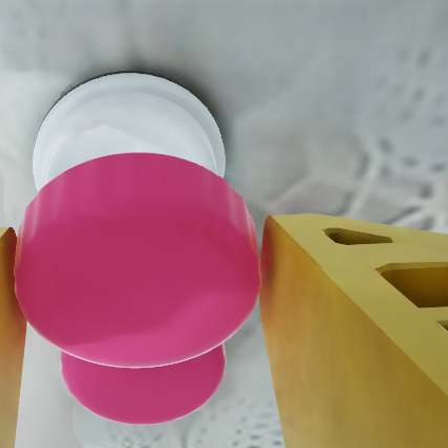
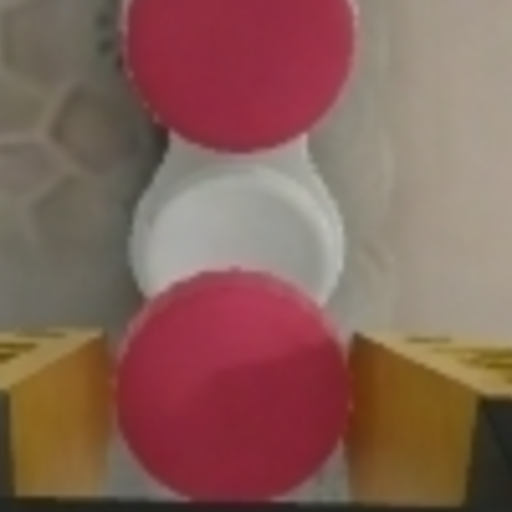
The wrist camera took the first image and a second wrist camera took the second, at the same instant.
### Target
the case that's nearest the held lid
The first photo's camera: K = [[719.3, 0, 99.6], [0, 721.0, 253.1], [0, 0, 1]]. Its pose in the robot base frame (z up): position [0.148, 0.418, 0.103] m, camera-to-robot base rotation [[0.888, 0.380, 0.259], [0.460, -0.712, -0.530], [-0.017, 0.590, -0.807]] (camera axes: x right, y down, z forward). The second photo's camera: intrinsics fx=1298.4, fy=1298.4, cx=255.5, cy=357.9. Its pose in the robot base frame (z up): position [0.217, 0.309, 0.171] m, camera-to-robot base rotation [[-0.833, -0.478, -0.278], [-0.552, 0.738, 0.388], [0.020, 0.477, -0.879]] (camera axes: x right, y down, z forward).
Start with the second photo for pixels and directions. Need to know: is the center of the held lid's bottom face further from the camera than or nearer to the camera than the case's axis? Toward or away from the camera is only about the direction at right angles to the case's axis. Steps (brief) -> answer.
The second photo: leading end at x=232, y=378, case at x=237, y=267
The first photo: leading end at x=135, y=246, case at x=128, y=187
Let g be the gap along the axis, d the offset away from the second photo's camera, and s the offset to the right in the second photo
s ≈ -0.9 mm
In the second photo it looks 13.7 mm out along the axis: 0.41 g + 0.91 d + 0.01 s = 13.7
In the first photo it looks 7.1 mm out along the axis: 0.51 g - 0.86 d + 0.05 s = 7.1
Solving: g = 22.4 mm, d = 5.0 mm
Answer: further

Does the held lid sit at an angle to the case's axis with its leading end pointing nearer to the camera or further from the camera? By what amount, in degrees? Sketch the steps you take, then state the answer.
If it were straight, the held lid would be seen about 29° from end-on
It's seen about 21° from end-on
Its back end leans 29 - 21 = 8° nearer to the camera, so its leading end points further from the camera
Answer: further, 8 degrees
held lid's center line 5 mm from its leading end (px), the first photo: x=136, y=276
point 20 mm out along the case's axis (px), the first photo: x=131, y=269
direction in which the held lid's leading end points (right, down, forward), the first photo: [0.01, -0.70, 0.71]
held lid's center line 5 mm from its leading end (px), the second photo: x=232, y=393
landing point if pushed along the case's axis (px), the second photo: x=231, y=300
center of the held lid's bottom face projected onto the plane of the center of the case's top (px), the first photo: x=132, y=158

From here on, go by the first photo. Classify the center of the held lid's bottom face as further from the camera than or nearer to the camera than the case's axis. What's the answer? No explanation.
nearer

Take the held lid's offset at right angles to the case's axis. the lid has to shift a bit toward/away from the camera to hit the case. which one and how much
away, 5.0 mm
